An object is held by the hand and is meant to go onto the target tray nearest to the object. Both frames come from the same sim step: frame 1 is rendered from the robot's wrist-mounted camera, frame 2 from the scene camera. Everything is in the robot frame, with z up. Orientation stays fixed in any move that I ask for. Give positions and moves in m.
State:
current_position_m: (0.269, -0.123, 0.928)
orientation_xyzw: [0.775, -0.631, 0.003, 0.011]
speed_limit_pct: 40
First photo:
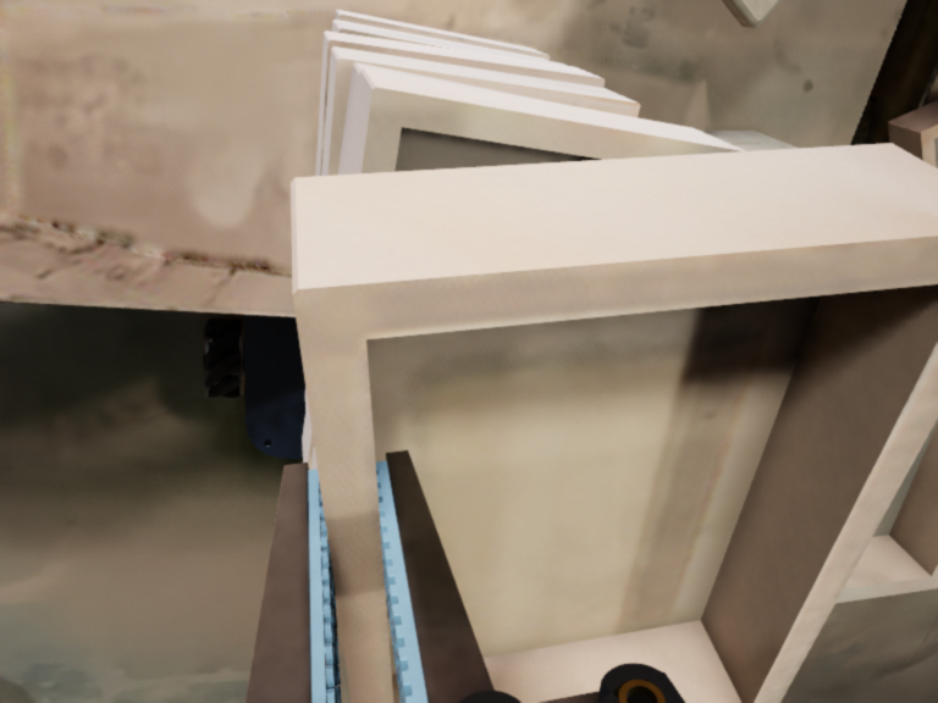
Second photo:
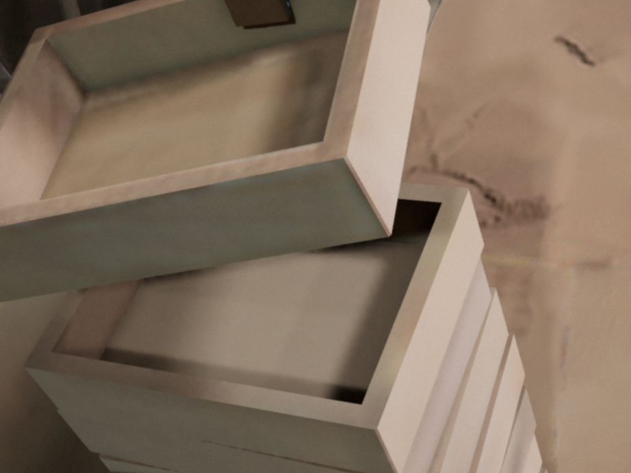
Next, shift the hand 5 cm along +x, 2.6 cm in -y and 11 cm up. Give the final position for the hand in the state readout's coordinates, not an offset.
(0.319, -0.149, 1.038)
